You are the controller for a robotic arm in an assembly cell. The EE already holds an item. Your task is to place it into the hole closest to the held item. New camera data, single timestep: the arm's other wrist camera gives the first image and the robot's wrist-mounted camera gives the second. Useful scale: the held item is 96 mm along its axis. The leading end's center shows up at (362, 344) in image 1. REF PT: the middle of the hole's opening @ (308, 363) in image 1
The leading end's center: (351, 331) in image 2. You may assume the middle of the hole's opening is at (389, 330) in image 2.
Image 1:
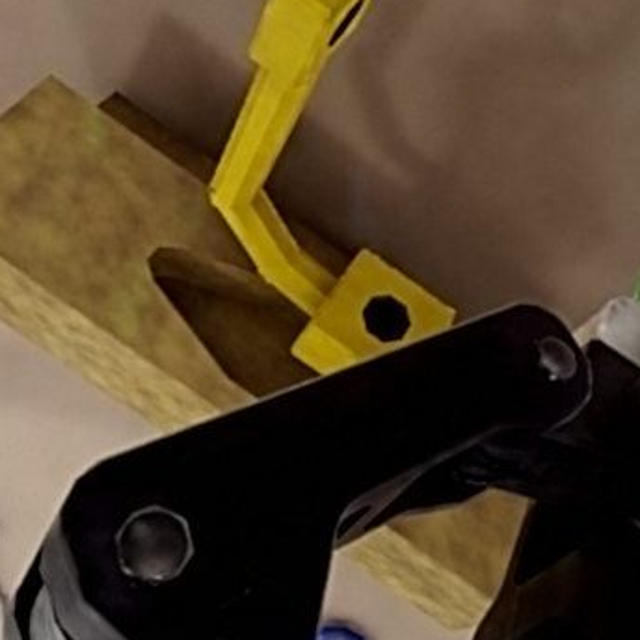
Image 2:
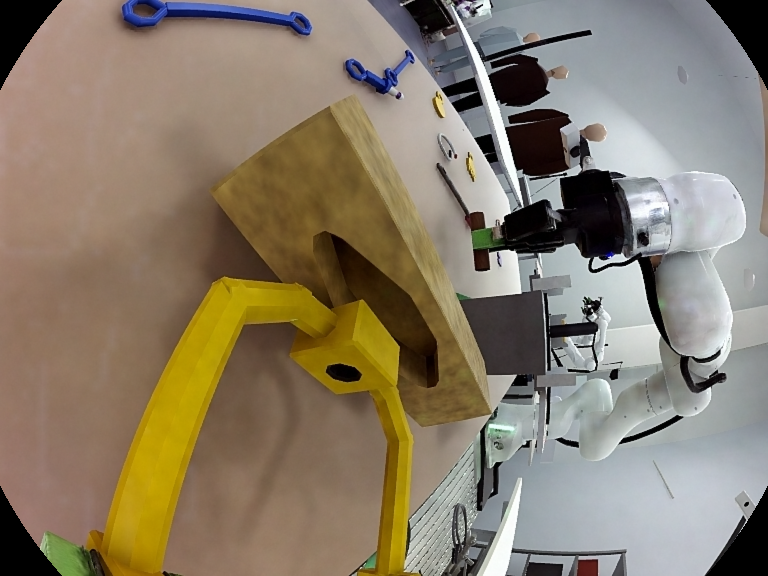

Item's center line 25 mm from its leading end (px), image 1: (401, 302)
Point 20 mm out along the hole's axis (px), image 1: (334, 335)
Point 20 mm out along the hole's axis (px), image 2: (385, 381)
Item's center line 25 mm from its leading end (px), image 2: (338, 400)
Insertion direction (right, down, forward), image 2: [0.06, -0.66, 0.75]
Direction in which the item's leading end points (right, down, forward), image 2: [0.09, -0.69, 0.72]
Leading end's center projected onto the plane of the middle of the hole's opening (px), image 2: (353, 324)
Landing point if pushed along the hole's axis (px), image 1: (358, 348)
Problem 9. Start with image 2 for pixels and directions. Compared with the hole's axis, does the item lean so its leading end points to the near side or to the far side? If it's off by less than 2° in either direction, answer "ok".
Near side
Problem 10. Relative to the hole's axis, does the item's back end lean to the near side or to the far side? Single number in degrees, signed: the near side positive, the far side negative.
-2
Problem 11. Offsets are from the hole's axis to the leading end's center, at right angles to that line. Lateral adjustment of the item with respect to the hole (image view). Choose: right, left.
Right
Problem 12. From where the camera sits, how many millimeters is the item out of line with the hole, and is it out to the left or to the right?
12.5 mm, to the left
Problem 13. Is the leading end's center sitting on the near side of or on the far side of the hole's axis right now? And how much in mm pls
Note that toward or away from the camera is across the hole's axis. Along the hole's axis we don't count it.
Near side, 1.1 mm
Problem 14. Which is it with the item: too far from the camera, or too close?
Too close to the camera, 1.1 mm.
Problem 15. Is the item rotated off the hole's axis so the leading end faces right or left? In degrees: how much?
Right, 1°
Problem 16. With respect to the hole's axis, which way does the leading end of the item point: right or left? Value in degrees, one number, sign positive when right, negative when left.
1
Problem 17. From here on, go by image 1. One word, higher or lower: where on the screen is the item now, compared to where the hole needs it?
higher
